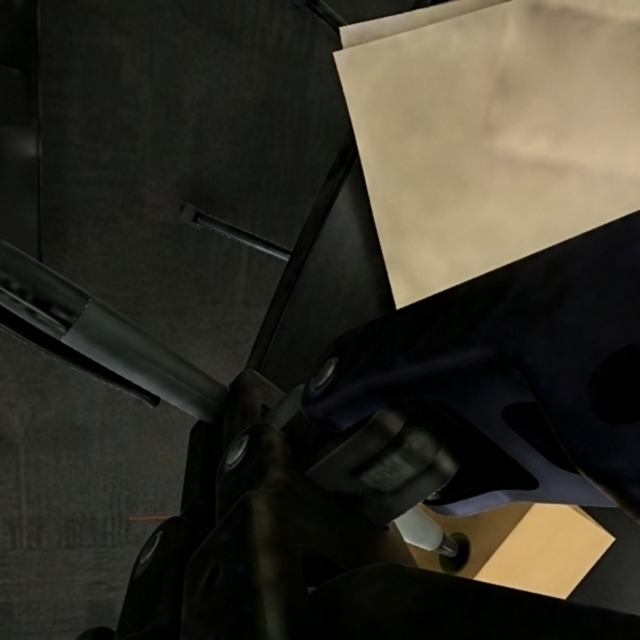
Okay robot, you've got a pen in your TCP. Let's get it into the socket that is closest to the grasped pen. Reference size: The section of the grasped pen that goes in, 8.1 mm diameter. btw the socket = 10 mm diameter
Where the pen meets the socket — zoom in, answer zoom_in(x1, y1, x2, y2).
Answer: zoom_in(380, 490, 500, 610)
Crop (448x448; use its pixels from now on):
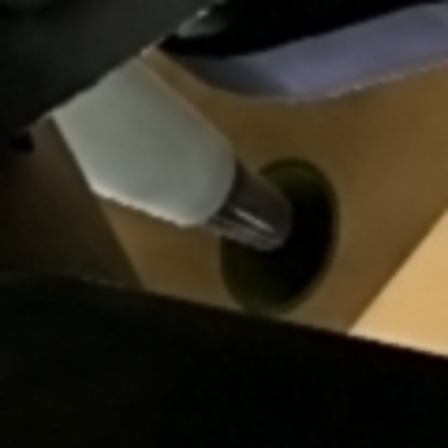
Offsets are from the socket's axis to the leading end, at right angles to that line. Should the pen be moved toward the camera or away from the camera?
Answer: away from the camera
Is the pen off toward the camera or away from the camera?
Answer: toward the camera
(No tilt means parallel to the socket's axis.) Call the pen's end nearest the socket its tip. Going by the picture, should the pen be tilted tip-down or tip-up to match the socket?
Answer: tip-up
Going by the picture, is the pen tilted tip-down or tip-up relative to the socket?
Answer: tip-down
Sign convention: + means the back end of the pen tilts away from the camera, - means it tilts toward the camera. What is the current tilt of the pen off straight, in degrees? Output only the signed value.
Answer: -2
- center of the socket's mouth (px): [278, 235]
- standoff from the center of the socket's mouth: 3 mm
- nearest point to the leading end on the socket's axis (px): [254, 222]
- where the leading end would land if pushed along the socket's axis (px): [296, 237]
